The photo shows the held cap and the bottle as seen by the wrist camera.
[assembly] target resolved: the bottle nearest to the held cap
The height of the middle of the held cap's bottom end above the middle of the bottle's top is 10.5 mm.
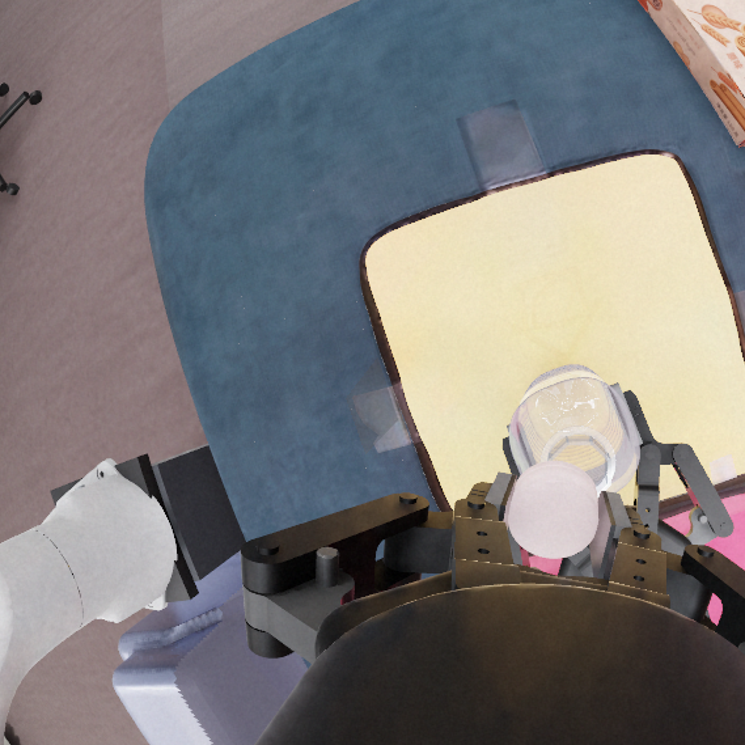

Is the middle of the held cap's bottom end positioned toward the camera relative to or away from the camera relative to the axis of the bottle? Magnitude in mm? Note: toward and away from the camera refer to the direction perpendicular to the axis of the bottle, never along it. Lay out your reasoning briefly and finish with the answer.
Leading end at (555, 499), bottle at (579, 473)
Gap along the axis ≈ 10.5 mm
Pushed straight on, it lands at (555, 491)
Its miss has a component of 15.8 px away from the camera
Scale that way ≈ 2.46 px/mm
Offset = 15.8 / 2.46 = 6.4 mm
So: Away, 6.4 mm
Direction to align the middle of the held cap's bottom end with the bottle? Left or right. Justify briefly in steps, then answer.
Leading end at (555, 499), bottle at (579, 473)
Gap along the axis ≈ 10.5 mm
Pushed straight on, it lands at (555, 491)
Its miss has a component of 26.1 px left
Scale that way ≈ 2.55 px/mm
Offset = 26.1 / 2.55 = 10.2 mm
So: Right
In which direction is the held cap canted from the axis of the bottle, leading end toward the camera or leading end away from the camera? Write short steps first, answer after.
If it were straight, the held cap would be seen about 18° from end-on
It's seen about 28° from end-on
Its back end leans 28 - 18 = 10° away from the camera, so its leading end points toward the camera
So: Toward
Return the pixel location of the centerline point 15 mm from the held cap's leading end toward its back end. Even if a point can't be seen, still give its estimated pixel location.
(553, 519)
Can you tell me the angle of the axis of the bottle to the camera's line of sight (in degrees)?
15 degrees
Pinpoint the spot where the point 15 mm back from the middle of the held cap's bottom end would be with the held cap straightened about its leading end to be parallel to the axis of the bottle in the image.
(555, 512)
